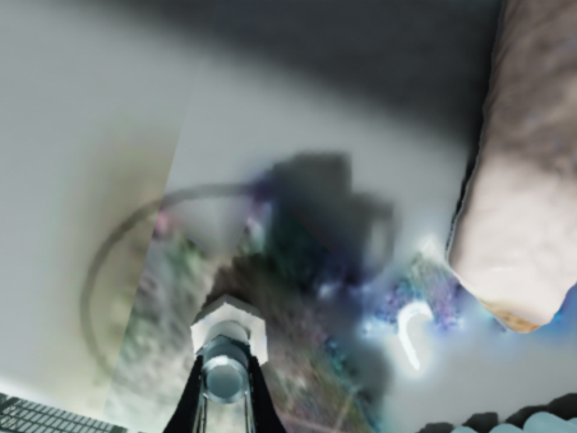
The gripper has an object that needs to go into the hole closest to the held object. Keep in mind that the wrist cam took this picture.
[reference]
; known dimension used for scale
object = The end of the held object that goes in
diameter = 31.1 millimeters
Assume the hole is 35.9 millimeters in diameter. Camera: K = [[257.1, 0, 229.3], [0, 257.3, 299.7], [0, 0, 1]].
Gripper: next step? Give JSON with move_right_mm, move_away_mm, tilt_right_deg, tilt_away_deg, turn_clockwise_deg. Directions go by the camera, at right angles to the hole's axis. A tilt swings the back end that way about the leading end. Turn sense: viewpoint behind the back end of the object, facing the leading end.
{"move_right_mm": 2.5, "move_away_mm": 1.8, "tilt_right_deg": 1, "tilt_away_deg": 1, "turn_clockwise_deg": 0}
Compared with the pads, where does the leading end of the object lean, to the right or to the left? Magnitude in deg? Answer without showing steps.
0°
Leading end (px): (226, 342)
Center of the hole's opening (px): (229, 344)
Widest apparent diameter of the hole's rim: 50 px
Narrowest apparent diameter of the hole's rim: 47 px
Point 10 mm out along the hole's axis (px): (230, 348)
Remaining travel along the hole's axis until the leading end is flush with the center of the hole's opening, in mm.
Can't tell exactly at this size: probably 0 to 4 mm. A closer look would help.
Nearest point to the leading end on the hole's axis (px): (229, 344)
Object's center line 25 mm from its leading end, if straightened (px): (226, 355)
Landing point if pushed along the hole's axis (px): (226, 341)
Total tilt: 1°
